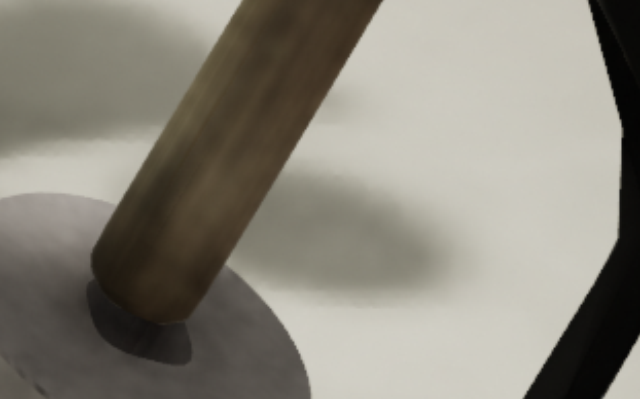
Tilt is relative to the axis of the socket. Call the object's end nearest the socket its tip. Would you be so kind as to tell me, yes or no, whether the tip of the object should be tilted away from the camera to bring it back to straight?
Yes

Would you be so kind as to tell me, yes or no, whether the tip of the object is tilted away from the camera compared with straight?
No

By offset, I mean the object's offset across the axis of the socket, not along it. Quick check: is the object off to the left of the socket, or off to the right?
It's off to the left.

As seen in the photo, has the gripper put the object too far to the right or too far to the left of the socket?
It has put it too far to the left.
